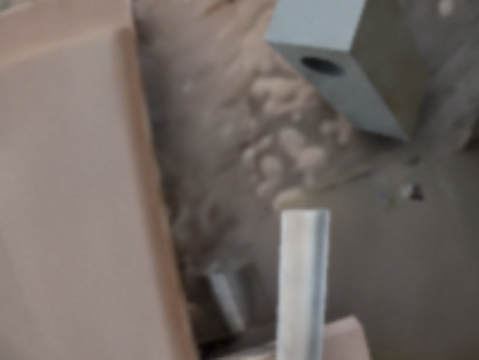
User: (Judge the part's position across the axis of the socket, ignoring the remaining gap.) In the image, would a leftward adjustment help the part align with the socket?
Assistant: Yes
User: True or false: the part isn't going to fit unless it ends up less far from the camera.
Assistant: False
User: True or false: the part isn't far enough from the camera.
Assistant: True
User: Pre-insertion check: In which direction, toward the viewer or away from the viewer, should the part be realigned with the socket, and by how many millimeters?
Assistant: Away from the viewer, 12.1 mm
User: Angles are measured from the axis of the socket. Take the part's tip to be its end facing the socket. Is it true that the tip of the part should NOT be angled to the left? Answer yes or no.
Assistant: yes
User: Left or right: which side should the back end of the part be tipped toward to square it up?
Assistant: Left
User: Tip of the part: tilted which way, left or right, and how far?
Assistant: 15° to the left
